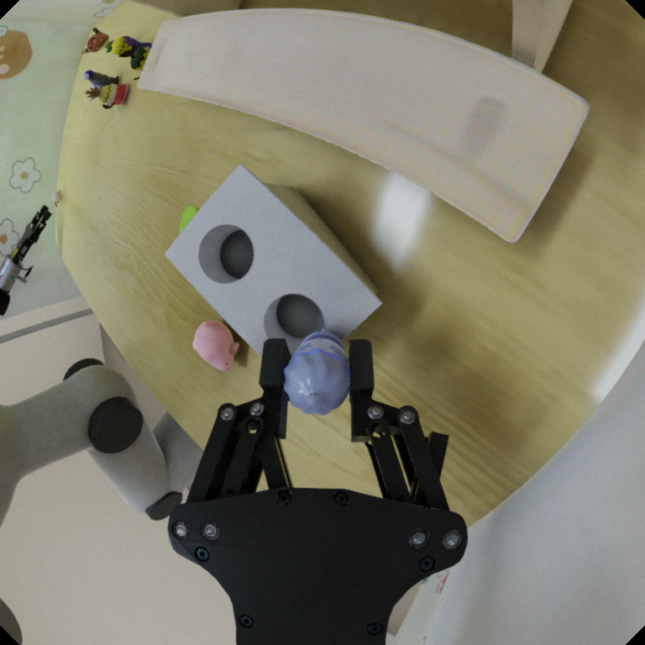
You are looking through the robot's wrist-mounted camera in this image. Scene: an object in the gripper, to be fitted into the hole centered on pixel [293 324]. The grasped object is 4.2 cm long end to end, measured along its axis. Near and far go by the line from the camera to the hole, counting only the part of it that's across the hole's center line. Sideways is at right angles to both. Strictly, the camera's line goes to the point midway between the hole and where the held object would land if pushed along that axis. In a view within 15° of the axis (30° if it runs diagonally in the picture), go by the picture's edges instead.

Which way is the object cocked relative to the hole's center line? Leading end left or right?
Left
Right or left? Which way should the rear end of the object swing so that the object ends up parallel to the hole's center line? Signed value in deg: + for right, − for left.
-2.0
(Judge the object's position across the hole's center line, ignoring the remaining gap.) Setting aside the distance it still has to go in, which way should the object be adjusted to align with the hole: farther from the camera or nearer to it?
Nearer
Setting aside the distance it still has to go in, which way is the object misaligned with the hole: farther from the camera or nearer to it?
Farther
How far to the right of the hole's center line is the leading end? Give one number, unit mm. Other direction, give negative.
+16.4
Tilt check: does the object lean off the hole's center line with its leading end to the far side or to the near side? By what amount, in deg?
Near side, 3.3°
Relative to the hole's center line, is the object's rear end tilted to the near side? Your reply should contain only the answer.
No
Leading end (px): (322, 353)
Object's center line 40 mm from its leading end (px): (313, 400)
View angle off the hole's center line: 15.6°
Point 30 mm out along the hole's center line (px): (279, 343)
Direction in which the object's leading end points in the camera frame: [0.07, -0.27, 0.96]
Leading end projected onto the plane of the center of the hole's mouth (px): (322, 351)
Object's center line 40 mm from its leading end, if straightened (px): (312, 392)
